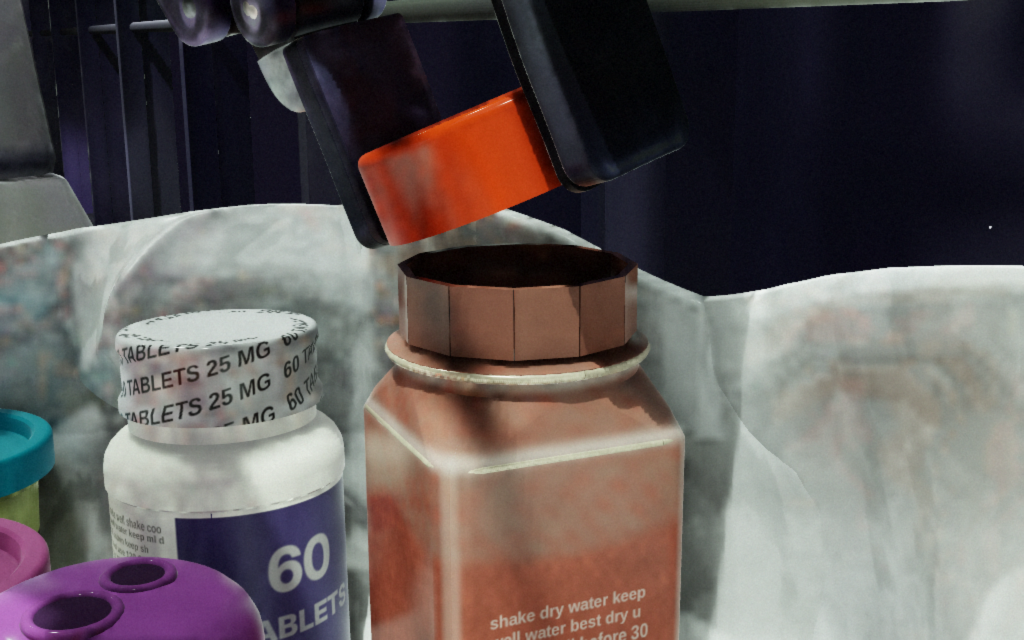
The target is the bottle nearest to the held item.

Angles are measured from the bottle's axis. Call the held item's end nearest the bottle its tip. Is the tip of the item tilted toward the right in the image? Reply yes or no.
yes
